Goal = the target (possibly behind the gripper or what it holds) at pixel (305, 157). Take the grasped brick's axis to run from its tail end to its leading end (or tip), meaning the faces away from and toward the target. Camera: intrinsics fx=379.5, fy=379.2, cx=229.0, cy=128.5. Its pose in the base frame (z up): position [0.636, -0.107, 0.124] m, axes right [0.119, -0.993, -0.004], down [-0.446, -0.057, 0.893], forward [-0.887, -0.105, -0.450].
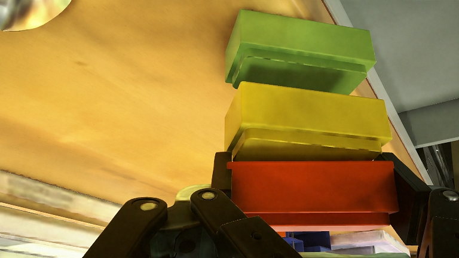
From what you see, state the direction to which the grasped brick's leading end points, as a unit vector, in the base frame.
[0.12, 0.03, -0.99]

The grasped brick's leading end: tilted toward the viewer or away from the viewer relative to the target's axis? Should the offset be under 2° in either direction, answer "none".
Toward

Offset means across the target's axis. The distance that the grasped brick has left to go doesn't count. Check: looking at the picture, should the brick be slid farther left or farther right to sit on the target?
Farther right

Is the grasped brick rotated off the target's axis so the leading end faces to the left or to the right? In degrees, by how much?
Right, 1°

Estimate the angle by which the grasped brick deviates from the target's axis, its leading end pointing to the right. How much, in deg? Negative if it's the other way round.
+1

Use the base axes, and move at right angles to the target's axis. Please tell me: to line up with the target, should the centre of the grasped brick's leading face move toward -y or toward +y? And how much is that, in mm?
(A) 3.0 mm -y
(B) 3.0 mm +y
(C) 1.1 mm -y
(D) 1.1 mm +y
C

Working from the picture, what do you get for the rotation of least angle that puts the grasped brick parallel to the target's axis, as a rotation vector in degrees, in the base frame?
[-2, 7, 0]

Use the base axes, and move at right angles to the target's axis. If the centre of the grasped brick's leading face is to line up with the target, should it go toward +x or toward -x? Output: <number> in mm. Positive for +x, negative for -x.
+2.2

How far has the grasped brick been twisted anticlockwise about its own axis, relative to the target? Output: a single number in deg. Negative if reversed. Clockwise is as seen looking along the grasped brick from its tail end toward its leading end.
+12

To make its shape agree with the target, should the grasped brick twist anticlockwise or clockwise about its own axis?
Clockwise
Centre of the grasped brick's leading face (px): (302, 170)
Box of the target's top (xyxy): [230, 137, 386, 174]
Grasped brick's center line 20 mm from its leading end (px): (306, 218)
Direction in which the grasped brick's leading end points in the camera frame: [-0.01, -0.94, 0.33]
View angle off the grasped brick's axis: 77°
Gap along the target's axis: 4.8 mm
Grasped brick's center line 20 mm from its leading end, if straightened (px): (306, 217)
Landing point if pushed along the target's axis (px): (301, 159)
